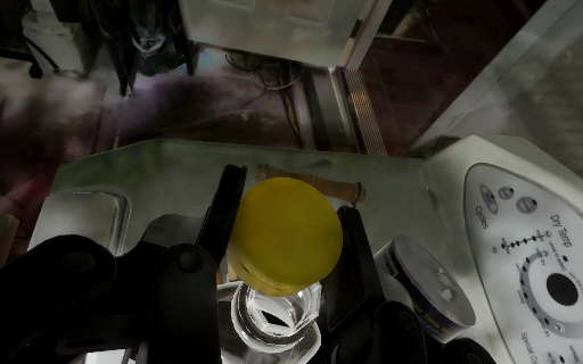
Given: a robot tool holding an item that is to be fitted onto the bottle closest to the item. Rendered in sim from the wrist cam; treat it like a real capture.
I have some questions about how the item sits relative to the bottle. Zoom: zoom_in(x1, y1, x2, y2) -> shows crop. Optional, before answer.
zoom_in(150, 130, 350, 330)
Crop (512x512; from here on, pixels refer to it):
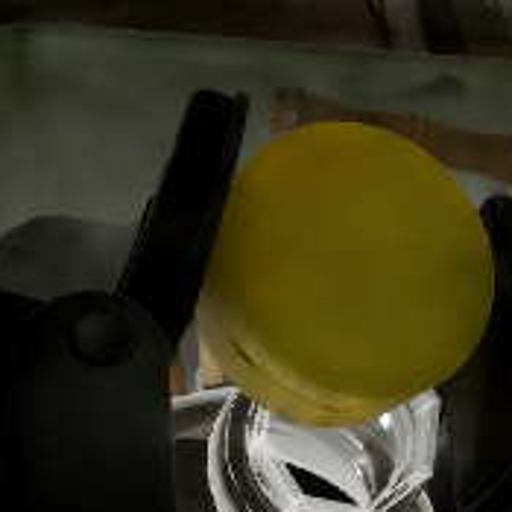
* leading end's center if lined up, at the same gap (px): [394, 375]
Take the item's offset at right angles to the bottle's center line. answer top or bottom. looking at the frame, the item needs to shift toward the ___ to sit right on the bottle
bottom
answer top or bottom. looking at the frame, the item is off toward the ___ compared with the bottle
top
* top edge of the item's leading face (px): [326, 175]
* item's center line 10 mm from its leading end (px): [349, 265]
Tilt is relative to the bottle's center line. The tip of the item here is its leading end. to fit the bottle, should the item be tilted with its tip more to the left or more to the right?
right
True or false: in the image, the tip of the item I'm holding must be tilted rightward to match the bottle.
True
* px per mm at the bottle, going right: 6.5
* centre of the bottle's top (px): [351, 416]
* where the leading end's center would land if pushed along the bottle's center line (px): [292, 345]
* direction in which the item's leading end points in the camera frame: [-0.36, 0.48, 0.80]
